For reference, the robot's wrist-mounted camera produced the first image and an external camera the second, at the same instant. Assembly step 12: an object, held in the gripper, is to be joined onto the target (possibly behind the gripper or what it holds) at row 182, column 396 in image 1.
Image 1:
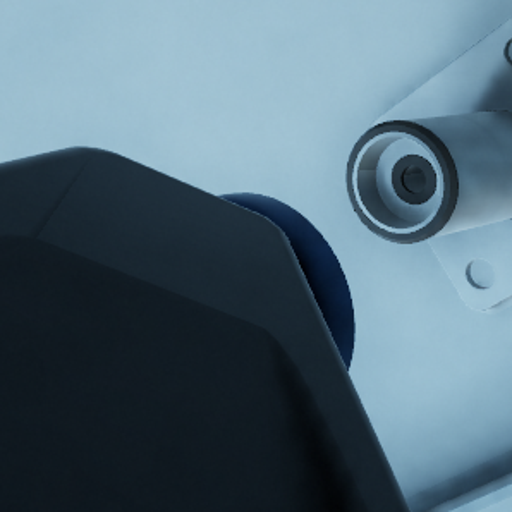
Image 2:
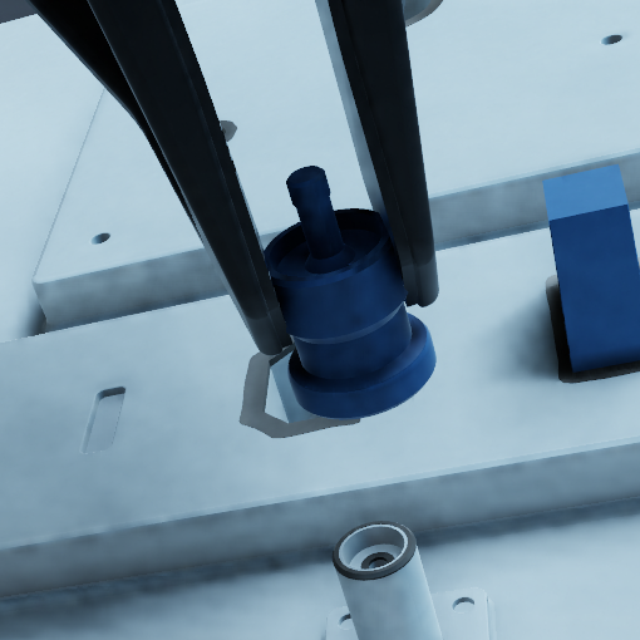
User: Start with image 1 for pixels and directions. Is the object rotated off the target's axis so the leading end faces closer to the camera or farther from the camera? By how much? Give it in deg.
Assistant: Farther, 1°
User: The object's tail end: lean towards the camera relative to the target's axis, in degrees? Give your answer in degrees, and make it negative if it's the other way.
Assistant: 1
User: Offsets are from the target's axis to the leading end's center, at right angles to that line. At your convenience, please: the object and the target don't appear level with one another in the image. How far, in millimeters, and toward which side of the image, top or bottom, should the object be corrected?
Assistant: Toward the top, 5.7 mm
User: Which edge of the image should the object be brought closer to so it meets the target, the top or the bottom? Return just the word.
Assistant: top
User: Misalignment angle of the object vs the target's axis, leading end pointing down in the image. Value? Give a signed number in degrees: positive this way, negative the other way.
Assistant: 1
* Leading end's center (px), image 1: (256, 309)
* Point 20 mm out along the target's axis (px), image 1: (208, 215)
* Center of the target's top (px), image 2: (372, 547)
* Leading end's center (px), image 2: (365, 377)
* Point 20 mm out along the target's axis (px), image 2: (323, 382)
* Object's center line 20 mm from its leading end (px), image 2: (309, 190)
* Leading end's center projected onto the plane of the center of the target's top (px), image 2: (402, 509)
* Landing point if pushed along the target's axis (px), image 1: (403, 269)
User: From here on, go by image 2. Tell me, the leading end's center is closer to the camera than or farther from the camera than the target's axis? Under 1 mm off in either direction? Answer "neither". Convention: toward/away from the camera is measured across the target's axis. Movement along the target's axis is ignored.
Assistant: Farther
